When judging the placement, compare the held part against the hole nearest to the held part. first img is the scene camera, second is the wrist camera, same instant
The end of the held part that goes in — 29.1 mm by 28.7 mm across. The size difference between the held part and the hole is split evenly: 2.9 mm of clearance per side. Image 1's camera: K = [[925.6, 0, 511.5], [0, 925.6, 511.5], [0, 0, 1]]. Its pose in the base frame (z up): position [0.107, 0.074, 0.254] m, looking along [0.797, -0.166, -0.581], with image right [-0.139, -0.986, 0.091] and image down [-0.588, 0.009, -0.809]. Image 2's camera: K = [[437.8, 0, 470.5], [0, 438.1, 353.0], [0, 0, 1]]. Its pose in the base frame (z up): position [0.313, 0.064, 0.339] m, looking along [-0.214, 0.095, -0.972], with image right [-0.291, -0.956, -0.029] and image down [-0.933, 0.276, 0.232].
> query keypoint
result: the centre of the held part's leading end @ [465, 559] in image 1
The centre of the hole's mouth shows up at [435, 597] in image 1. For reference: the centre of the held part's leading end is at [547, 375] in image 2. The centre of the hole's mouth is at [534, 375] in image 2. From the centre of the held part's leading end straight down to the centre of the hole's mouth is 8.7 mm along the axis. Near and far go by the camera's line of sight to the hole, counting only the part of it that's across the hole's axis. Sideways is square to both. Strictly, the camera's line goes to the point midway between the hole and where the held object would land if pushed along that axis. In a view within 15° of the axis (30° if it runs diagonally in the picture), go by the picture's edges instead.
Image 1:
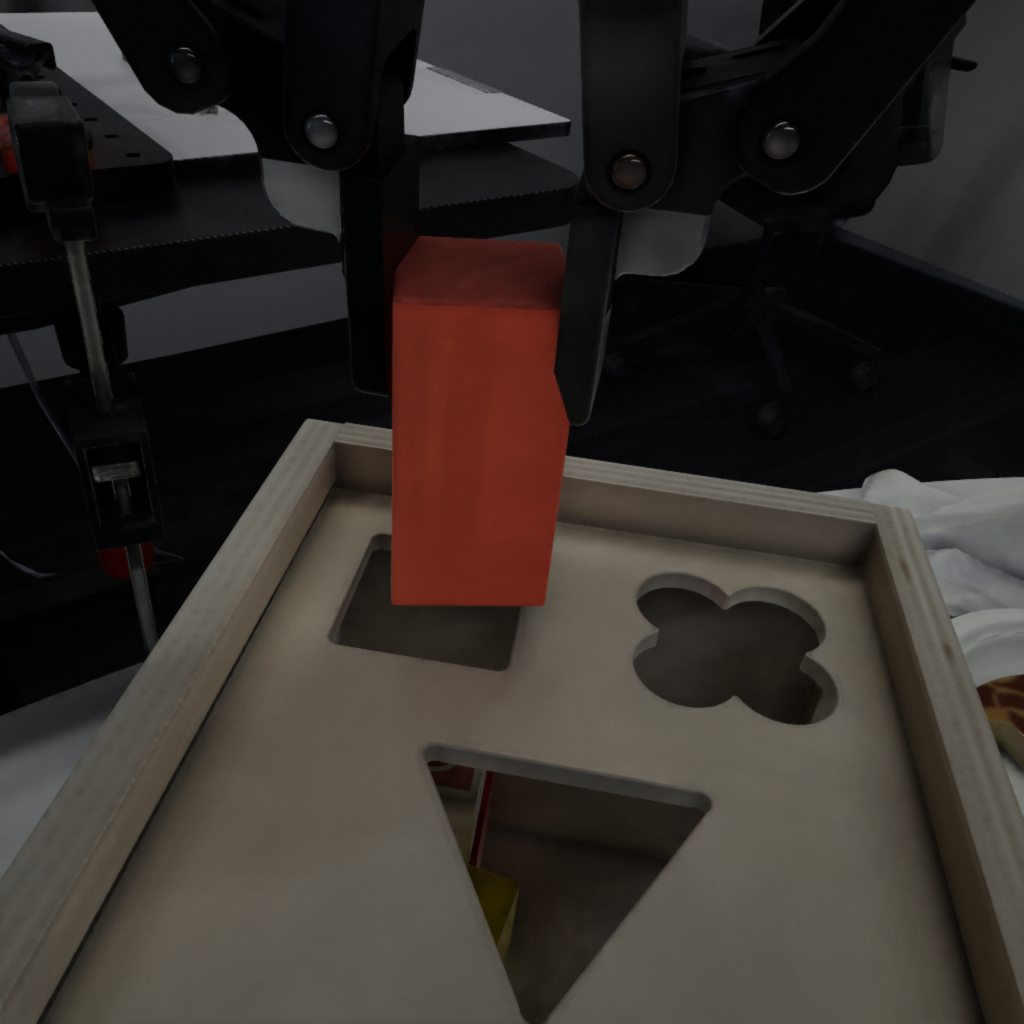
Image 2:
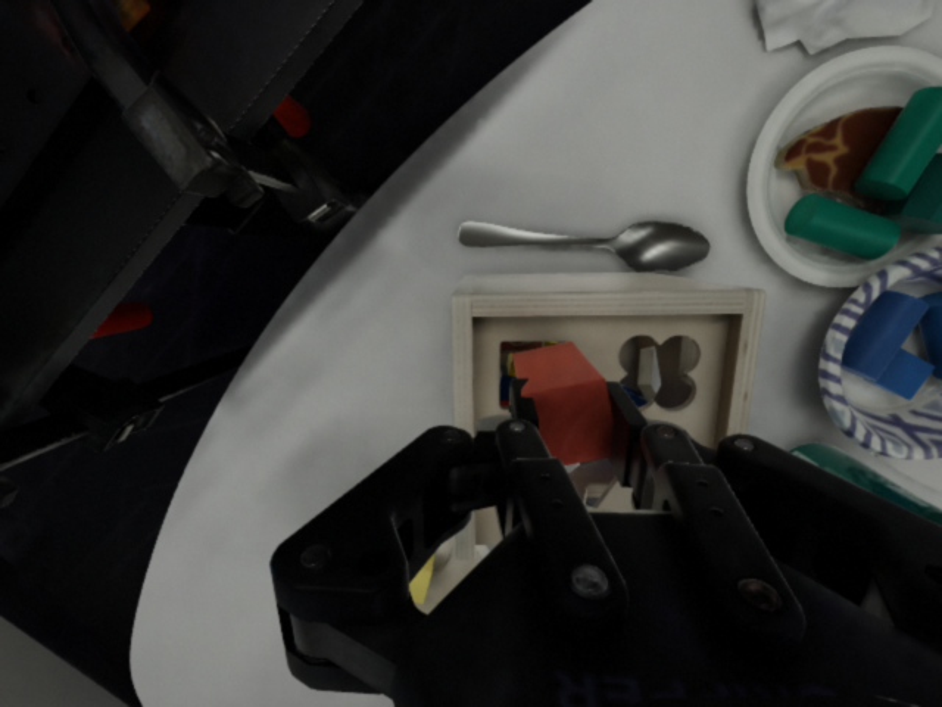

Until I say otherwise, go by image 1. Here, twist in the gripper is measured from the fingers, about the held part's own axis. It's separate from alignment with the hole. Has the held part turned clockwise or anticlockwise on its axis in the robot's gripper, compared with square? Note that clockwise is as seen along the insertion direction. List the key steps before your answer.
Across its leading end, its midline runs from [392, 559] to [537, 560]
Square in the fingers, that would run from [395, 548] to [536, 571]
So it's rolled about 15° anticlockwise
So: anticlockwise

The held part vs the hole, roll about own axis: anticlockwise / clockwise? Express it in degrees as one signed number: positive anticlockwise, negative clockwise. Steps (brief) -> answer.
Across its leading end, its midline runs from [392, 559] to [537, 560]
Matched to the hole, that would run from [394, 549] to [537, 570]
So it's rolled about 13° anticlockwise
So: 13

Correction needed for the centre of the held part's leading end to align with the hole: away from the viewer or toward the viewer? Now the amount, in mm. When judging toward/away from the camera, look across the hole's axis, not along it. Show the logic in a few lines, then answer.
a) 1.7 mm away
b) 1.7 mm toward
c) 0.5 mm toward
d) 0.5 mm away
Image 1: leading end at [465, 559], hole at [435, 597]
Image 2: leading end at [547, 375], hole at [534, 375]
Let g be the gap along the axis, d the offset away from image 1's camera, and s the offset to the right in image 1
s ≈ 5.5 mm
In image 1 it looks 7.6 mm out along the axis: 0.75 g + 0.66 d - 0.01 s = 7.6
In image 2 it looks 2.3 mm out along the axis: 0.3 g - 0.93 d + 0.22 s = 2.3
Solving: g = 8.8 mm, d = 1.7 mm
So: b

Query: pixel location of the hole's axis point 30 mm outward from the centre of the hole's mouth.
[442, 473]

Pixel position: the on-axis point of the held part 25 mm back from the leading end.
[471, 453]

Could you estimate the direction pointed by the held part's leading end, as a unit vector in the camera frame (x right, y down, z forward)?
[-0.07, 0.81, 0.58]

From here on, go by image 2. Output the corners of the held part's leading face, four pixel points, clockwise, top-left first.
[511, 353], [572, 339], [583, 397], [524, 410]

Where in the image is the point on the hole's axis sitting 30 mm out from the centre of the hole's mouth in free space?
[542, 395]

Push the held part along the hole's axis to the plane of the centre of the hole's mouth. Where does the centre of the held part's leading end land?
[545, 370]

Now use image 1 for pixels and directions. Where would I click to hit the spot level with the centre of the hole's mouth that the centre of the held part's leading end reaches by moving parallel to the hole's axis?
[462, 593]

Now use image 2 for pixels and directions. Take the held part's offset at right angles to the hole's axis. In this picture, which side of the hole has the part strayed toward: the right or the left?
It has strayed toward the right.
